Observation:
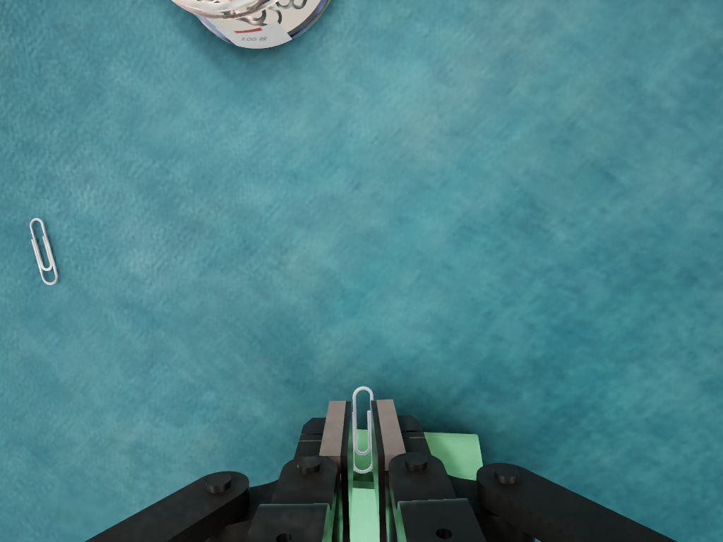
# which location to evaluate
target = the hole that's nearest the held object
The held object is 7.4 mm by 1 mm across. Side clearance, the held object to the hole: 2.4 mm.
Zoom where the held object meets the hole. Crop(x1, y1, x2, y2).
crop(280, 370, 430, 520)
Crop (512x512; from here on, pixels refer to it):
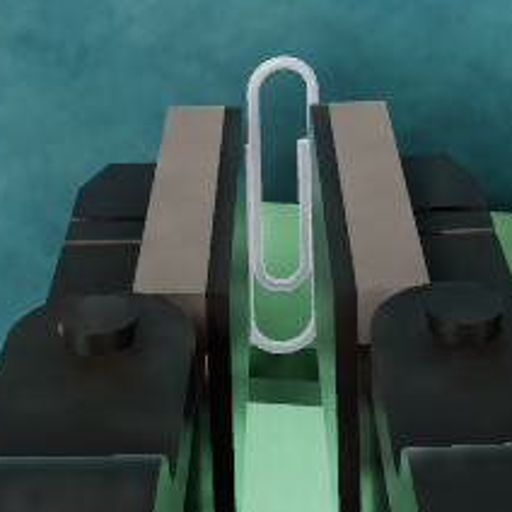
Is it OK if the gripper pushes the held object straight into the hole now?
Not yet. Roll the held object 18° clockwise, as seen from its back end. Then push it straight in.
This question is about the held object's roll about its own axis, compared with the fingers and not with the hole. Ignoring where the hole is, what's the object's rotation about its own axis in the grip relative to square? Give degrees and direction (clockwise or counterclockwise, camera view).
8° counterclockwise
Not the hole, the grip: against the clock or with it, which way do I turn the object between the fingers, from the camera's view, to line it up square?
with
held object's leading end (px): (284, 352)
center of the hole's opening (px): (286, 362)
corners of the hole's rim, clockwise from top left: (227, 342), (357, 350), (349, 383), (214, 375)
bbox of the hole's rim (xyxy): [214, 342, 357, 383]
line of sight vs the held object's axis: 61°
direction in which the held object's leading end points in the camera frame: [0.03, 0.99, 0.11]
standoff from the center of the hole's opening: 0.9 mm
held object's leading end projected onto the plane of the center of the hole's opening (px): (284, 361)
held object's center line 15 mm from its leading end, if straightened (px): (279, 194)
